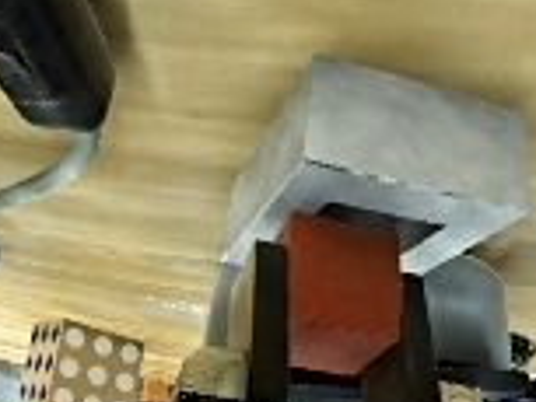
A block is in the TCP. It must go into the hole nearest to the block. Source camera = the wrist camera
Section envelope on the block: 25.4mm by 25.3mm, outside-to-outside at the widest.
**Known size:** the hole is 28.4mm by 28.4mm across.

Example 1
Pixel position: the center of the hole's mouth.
x=364, y=234
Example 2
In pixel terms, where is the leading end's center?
x=326, y=249
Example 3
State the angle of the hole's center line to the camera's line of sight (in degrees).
69.2°
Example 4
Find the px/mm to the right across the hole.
4.3
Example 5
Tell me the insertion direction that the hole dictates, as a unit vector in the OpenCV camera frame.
[0.09, -0.83, 0.55]
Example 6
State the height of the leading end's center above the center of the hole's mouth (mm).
4.4 mm
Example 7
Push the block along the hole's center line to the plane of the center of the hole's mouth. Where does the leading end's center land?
x=328, y=231
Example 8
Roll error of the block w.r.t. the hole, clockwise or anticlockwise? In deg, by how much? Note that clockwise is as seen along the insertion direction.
Clockwise, 0.5°
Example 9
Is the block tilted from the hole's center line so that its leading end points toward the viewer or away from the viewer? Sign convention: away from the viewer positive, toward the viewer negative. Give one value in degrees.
11.5
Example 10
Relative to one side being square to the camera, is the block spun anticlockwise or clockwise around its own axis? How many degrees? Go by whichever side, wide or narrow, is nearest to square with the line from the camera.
Clockwise, 20.7°
